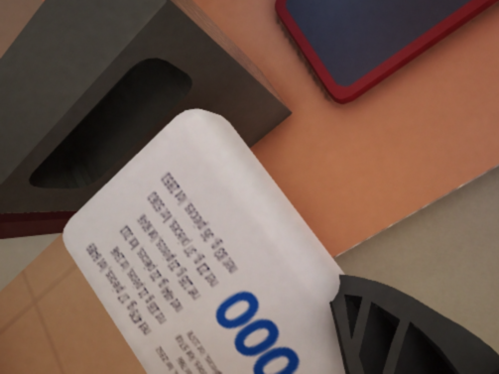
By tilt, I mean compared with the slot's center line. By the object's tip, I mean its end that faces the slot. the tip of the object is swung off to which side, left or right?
left
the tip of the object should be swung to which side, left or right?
right
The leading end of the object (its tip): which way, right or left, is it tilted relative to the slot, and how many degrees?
Left, 6°
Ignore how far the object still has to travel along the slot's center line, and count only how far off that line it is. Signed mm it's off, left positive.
-1.7 mm
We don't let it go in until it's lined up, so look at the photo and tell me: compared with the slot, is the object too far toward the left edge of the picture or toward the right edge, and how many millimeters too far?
Toward the right edge, 1.7 mm
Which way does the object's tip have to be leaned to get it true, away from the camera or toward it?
Away
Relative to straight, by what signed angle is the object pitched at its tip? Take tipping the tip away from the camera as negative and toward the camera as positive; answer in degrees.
+7°
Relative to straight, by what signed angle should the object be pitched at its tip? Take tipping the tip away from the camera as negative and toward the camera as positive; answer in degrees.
-7°
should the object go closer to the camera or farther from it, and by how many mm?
farther from the camera, 4.0 mm
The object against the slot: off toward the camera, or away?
toward the camera
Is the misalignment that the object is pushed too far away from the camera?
No
